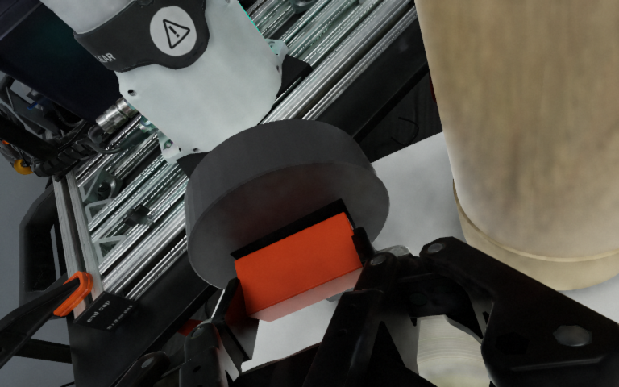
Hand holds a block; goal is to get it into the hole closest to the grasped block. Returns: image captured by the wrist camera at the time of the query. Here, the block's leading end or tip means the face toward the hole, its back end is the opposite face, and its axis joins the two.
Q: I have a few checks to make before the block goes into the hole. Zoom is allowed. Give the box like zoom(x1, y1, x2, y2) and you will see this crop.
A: zoom(160, 110, 430, 380)
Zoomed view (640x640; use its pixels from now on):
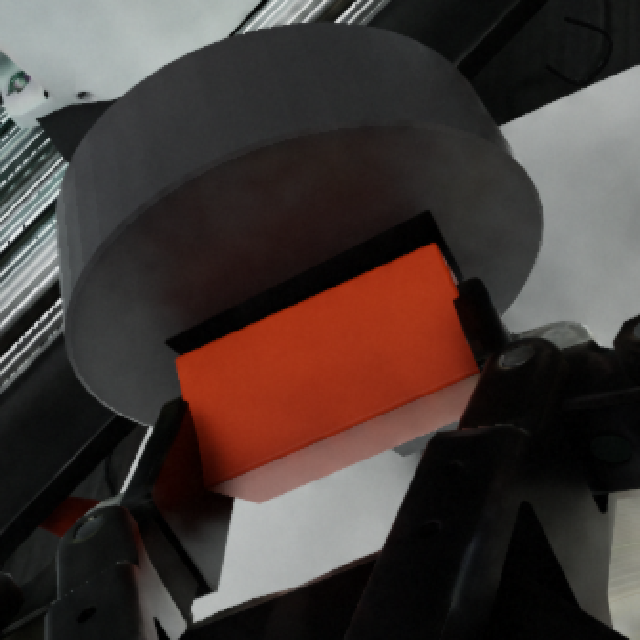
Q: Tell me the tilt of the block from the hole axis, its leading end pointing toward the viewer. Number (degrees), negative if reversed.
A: 10
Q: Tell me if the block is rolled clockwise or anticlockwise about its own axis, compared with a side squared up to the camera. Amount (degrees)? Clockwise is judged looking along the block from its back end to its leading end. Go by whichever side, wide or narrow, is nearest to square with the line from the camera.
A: 13° anticlockwise
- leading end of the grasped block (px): (323, 319)
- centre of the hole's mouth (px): (321, 308)
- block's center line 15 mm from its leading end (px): (344, 383)
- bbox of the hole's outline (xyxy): [162, 208, 464, 394]
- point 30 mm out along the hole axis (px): (362, 429)
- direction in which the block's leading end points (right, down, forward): [-0.31, -0.80, 0.52]
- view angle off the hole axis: 56°
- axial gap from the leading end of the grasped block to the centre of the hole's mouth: 0.0044 m
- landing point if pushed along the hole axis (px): (317, 304)
